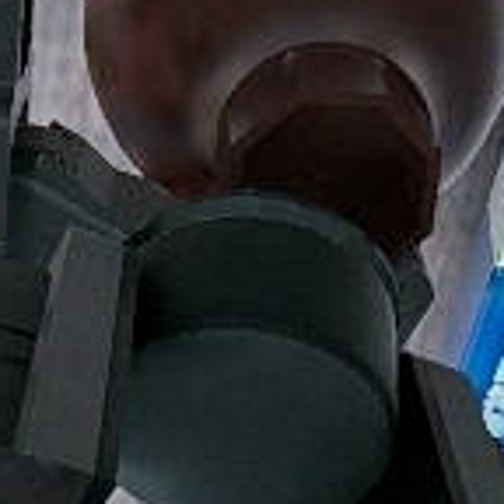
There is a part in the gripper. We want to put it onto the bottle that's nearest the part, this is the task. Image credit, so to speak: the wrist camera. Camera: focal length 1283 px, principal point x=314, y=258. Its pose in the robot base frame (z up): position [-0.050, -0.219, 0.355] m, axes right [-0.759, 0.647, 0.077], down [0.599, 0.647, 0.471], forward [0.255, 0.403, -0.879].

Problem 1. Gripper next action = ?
Tilt the part's rear end 8° right and 12° towards the camera, pivoting on its leading end. Move the part 9.9 mm right and 6.7 mm towards the camera. Then guide it straight on.
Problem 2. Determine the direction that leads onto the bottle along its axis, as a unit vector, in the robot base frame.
[0.00, 0.00, -1.00]
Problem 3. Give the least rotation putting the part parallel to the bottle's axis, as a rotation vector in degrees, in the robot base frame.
[5, -13, 0]
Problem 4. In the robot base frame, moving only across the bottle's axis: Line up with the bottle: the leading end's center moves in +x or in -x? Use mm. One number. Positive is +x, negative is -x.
-12.0
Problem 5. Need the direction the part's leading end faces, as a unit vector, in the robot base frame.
[-0.23, -0.09, -0.97]
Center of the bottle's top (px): x=334, y=190
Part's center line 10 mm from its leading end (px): x=245, y=378
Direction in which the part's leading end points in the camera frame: [0.04, -0.65, 0.75]
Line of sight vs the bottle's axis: 26°
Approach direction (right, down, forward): [-0.08, -0.47, 0.88]
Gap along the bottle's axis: 10.2 mm
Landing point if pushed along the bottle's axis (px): x=249, y=259
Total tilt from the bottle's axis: 14°
